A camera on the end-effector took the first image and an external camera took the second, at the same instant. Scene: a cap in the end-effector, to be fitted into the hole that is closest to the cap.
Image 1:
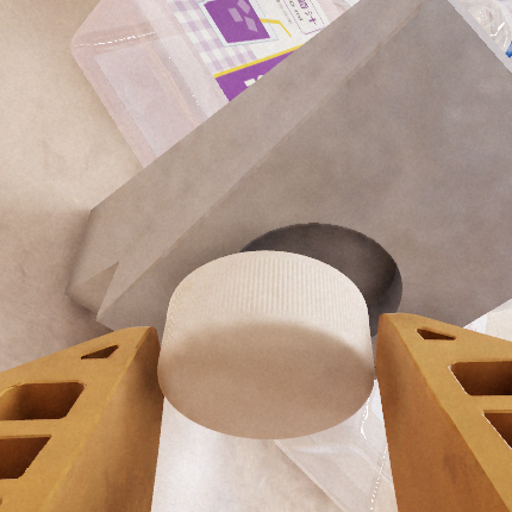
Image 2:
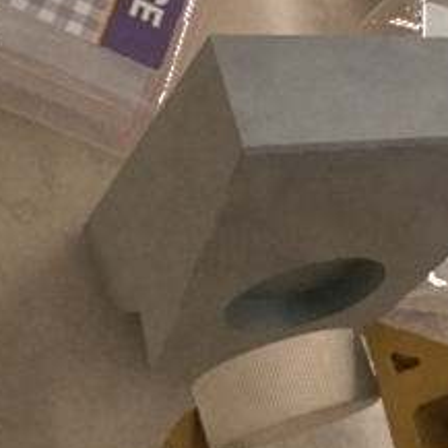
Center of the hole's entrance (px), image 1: [312, 294]
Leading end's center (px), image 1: [268, 322]
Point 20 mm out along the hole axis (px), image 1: [314, 375]
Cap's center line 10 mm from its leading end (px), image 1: [266, 369]
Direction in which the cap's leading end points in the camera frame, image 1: [0.01, -0.64, 0.77]
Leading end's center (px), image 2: [276, 362]
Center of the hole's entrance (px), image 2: [305, 298]
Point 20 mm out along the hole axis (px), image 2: [333, 387]
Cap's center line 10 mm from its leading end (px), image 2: [292, 409]
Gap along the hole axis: 12 mm
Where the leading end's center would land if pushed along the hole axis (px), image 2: [261, 307]
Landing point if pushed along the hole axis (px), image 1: [270, 276]
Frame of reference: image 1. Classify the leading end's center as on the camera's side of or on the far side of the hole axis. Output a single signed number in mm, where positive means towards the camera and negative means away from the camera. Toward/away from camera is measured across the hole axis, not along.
5
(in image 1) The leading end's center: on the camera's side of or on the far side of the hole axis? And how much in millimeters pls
5 mm to the camera's side
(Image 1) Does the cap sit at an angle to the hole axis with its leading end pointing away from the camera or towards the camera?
Towards
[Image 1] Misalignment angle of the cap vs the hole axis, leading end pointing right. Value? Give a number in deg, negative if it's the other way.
-1
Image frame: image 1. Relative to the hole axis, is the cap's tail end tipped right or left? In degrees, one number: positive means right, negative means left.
1
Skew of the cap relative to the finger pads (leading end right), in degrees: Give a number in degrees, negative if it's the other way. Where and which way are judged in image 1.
3
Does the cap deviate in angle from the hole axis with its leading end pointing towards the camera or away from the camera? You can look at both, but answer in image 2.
Towards
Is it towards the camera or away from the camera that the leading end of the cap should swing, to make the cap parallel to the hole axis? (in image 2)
Away
